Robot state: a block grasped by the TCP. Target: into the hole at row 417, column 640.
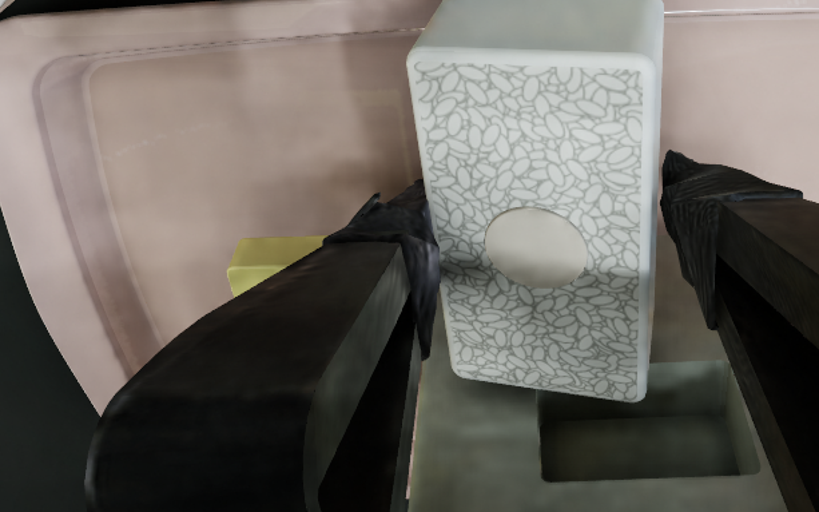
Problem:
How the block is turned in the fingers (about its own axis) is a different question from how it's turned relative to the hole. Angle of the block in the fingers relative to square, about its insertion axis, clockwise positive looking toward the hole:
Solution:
+15°

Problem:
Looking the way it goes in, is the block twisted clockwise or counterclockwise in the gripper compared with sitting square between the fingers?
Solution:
It's twisted clockwise in the gripper.

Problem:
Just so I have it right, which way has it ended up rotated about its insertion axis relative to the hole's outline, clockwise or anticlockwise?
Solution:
Clockwise

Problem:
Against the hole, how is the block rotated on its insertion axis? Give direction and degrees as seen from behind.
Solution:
Clockwise 13°

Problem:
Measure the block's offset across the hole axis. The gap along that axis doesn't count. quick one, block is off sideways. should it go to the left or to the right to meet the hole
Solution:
to the right

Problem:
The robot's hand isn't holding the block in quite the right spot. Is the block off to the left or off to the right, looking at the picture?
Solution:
It's off to the left.

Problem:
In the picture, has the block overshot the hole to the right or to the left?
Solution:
It has overshot to the left.

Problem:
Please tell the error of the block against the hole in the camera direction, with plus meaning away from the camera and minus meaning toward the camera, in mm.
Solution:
+14 mm

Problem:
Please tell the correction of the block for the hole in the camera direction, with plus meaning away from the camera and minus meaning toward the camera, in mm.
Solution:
-14 mm
